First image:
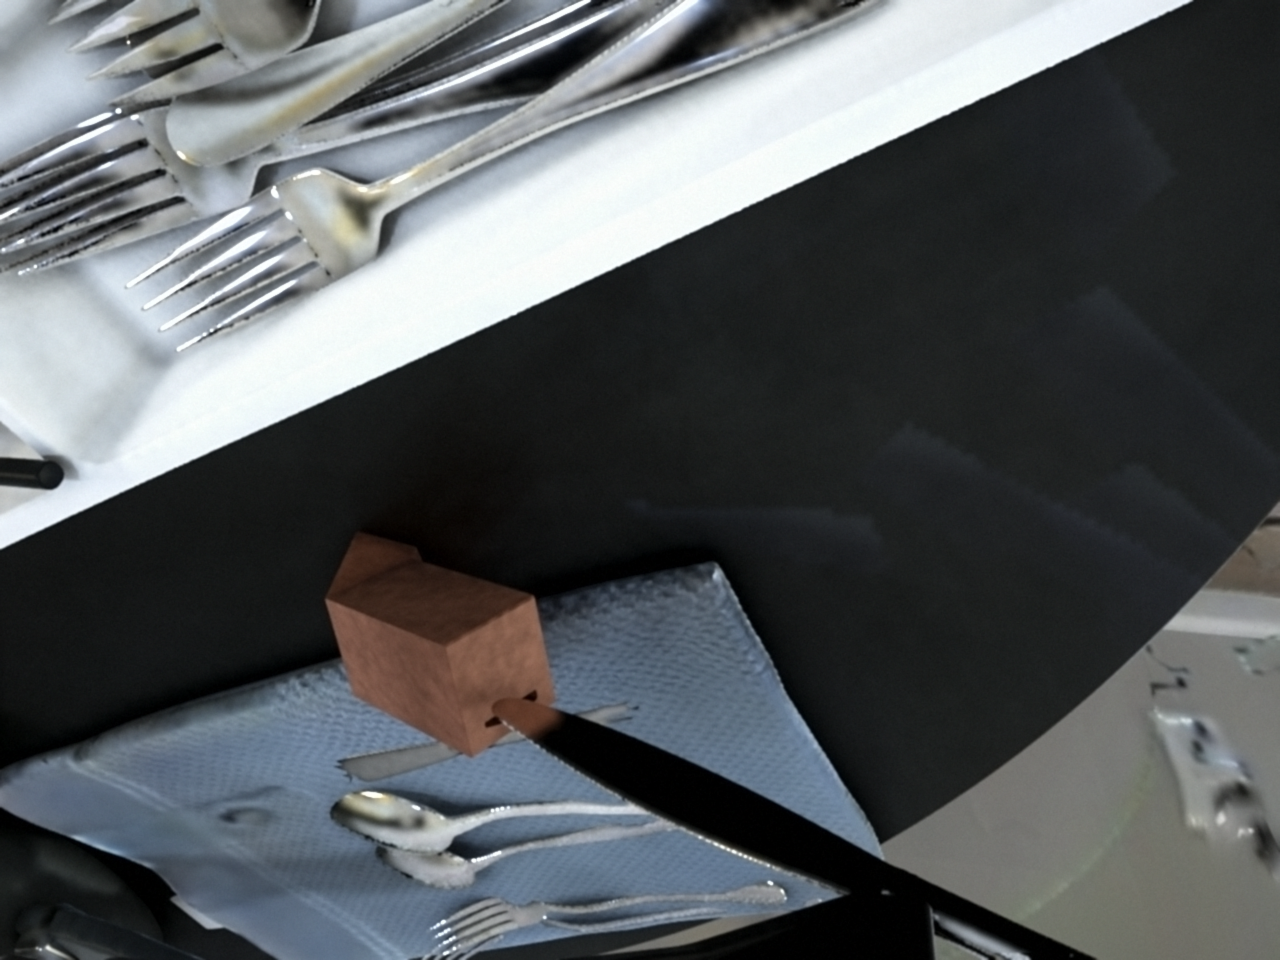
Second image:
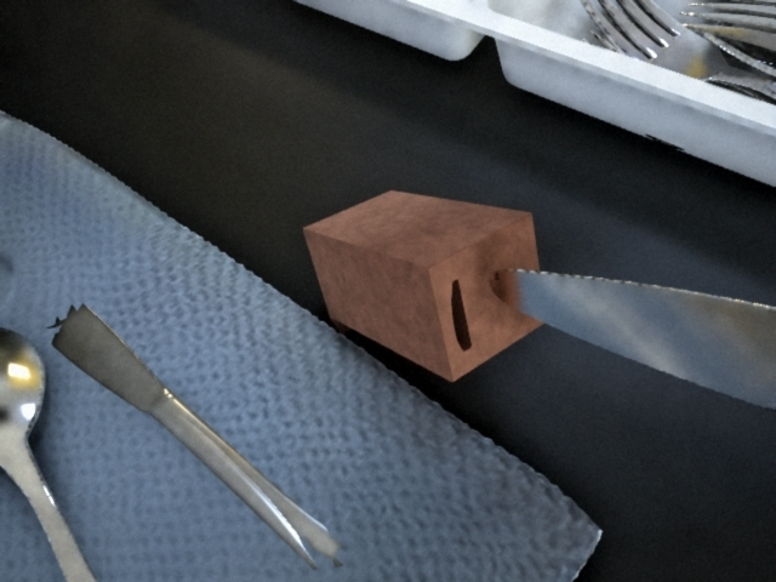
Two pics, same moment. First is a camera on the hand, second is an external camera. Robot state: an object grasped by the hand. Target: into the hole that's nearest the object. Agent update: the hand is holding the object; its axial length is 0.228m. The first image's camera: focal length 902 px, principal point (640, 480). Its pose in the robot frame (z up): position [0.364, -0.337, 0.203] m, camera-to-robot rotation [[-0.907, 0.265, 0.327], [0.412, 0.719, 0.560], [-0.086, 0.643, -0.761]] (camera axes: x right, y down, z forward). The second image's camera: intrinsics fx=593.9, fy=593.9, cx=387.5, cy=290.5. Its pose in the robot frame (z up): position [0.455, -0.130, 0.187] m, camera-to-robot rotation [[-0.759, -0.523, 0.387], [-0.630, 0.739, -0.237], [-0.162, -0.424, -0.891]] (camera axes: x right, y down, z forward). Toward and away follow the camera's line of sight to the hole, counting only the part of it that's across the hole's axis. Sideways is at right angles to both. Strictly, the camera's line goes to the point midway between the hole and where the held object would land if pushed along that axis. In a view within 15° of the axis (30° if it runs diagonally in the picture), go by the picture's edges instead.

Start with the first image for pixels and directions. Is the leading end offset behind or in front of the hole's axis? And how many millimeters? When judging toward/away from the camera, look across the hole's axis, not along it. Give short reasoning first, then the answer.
The first image: leading end at (496, 702), hole at (512, 711)
The second image: leading end at (489, 282), hole at (459, 317)
Let g be the gap along the axis, d the offset away from the first image's camera, and s the offset downward in the first image
s ≈ -0.5 mm
In the first image it looks -4.8 mm out along the axis: 0.69 g + 0.72 d = -4.8
In the second image it looks -10.1 mm across the axis (down is positive): 1.0 d - 0.09 s = -10.1
Solving: g = 3.6 mm, d = -10.1 mm
Answer: In front, 10.1 mm

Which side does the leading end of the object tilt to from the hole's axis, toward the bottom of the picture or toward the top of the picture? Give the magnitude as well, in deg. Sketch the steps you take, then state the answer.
Leading end at (496, 702)
50 mm back along its center line: (632, 768)
If it were straight, that would be at (634, 763)
The difference has a component of 5.0 px toward the bottom of the picture
At about 4.63 px/mm, that's 5.0 / 4.63 = 1.1 mm
Its tail end leans asin(1.1 / 50) = 1° that way, so its leading end points toward the top of the picture
Answer: Up, 1°
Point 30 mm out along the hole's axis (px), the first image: (588, 745)
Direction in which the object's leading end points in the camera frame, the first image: [-0.72, -0.13, 0.68]
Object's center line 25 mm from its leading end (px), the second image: (577, 308)
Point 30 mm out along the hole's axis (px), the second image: (561, 357)
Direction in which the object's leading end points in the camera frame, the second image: [-0.55, -0.22, 0.81]
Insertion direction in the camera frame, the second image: [-0.56, -0.22, 0.80]
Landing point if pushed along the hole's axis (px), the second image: (478, 278)
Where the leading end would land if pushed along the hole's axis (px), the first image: (487, 698)
